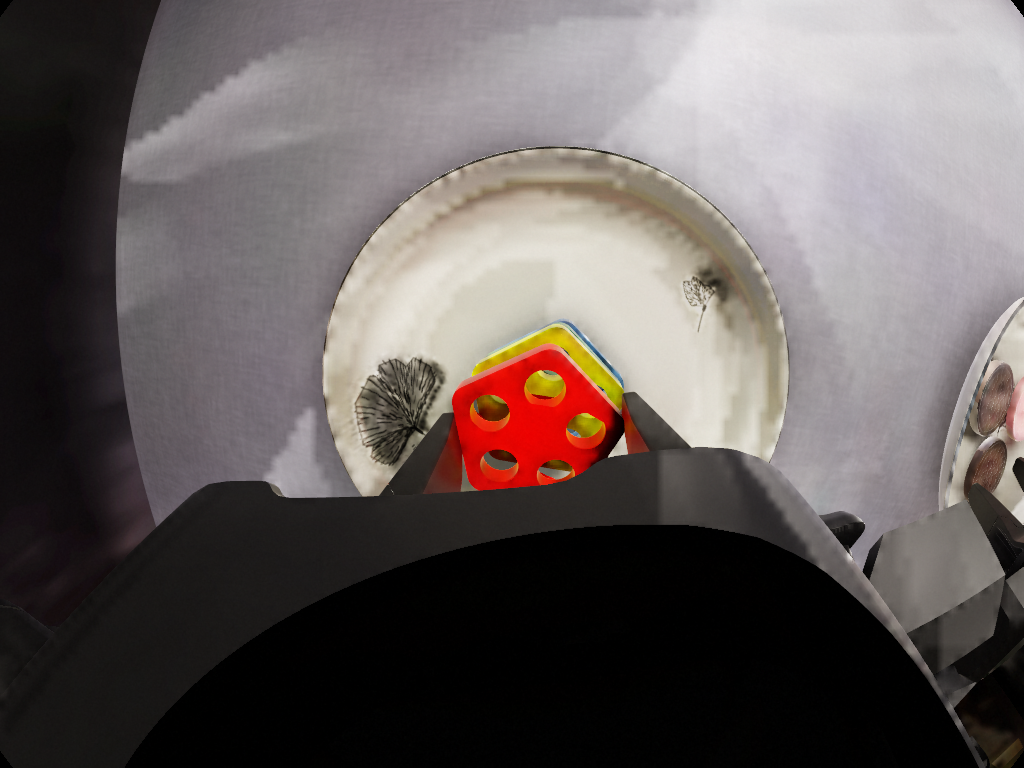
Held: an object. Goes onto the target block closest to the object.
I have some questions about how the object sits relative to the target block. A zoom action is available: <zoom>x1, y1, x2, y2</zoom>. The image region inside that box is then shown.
<zoom>380, 260, 700, 580</zoom>
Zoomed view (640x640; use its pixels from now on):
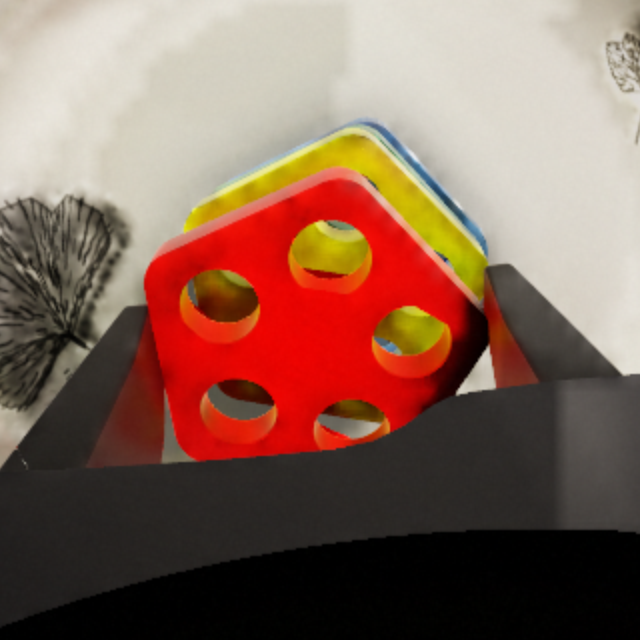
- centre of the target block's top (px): [331, 293]
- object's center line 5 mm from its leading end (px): [310, 345]
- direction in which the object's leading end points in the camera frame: [0.06, -0.34, 0.94]
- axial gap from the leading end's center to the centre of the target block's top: 12 mm
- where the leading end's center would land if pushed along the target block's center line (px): [314, 306]
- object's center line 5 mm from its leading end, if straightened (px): [309, 344]
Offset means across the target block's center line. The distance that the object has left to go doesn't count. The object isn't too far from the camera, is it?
Yes, it is.
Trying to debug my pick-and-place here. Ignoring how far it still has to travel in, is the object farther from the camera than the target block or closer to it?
Farther
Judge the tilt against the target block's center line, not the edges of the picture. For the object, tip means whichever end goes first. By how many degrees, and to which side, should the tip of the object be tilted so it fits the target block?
2.8° to the right
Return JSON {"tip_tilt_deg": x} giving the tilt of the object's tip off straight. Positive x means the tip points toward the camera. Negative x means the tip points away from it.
{"tip_tilt_deg": 3.3}
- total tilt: 4.3°
